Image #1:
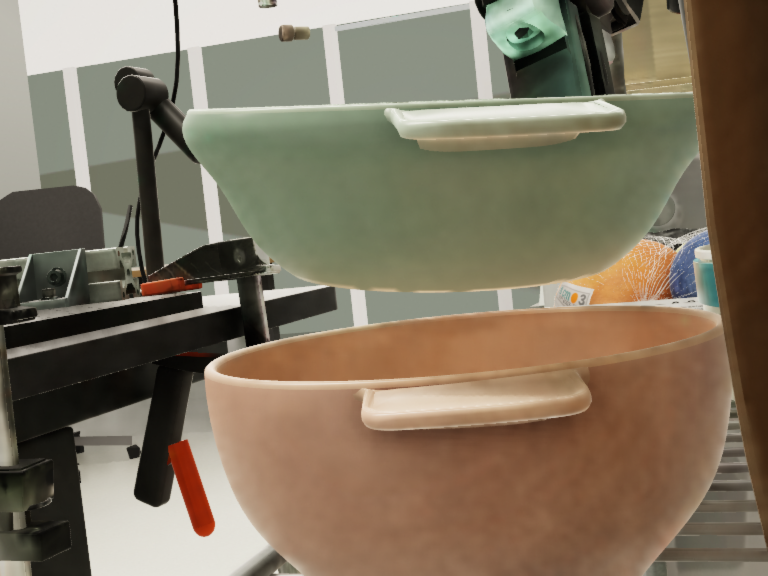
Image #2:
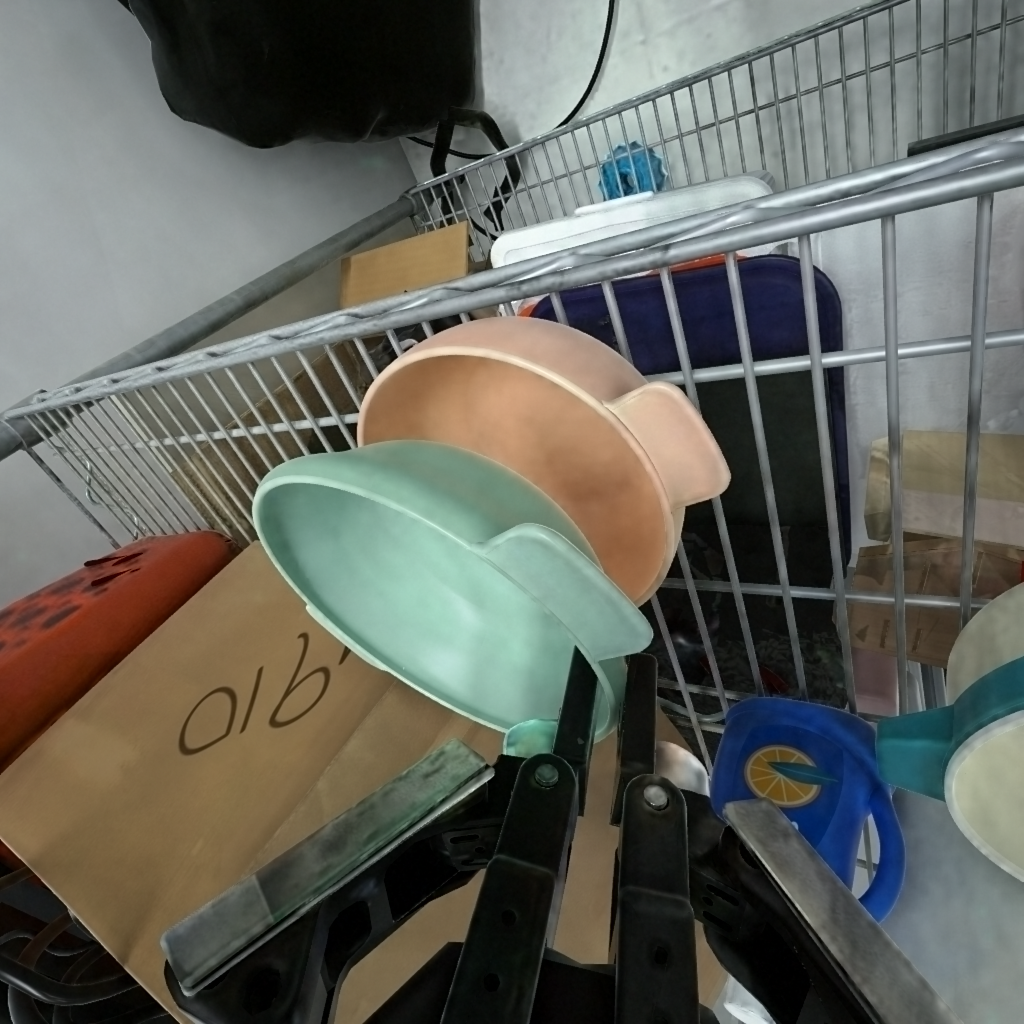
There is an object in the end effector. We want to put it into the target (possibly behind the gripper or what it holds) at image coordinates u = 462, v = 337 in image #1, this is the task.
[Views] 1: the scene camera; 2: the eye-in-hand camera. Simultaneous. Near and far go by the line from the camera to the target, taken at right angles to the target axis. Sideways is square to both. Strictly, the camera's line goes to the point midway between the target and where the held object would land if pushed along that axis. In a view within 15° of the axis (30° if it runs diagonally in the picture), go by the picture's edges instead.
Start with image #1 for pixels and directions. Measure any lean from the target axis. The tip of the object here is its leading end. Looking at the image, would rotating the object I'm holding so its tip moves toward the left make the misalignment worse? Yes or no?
Yes
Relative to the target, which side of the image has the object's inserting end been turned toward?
Left
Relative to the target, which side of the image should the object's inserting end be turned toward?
Right
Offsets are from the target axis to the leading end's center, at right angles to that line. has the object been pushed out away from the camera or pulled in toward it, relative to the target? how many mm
pushed out away from the camera, 5.6 mm
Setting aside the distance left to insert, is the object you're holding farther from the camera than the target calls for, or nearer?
Farther
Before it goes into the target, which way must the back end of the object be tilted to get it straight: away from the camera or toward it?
The back end must be tilted 6.5° away from the camera.
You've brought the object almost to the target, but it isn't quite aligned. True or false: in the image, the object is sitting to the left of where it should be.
True
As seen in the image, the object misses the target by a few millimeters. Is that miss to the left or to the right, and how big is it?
To the left, 1.3 mm
